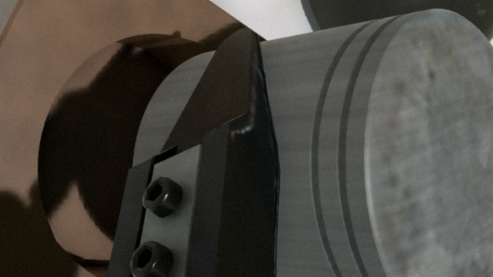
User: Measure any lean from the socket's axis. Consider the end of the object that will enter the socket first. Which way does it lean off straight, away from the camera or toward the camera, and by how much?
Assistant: Toward the camera, 8°
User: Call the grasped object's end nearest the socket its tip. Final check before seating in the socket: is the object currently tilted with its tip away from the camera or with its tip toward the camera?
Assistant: It is tilted with its tip 8° toward the camera.
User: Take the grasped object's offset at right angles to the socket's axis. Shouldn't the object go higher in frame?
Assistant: Yes
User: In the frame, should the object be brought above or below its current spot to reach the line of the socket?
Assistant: Above
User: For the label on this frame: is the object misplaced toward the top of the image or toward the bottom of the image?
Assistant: Bottom
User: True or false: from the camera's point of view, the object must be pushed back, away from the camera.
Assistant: False
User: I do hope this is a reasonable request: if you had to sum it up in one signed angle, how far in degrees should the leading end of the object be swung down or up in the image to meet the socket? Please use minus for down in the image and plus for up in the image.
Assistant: +6°
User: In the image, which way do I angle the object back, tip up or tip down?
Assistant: Tip up
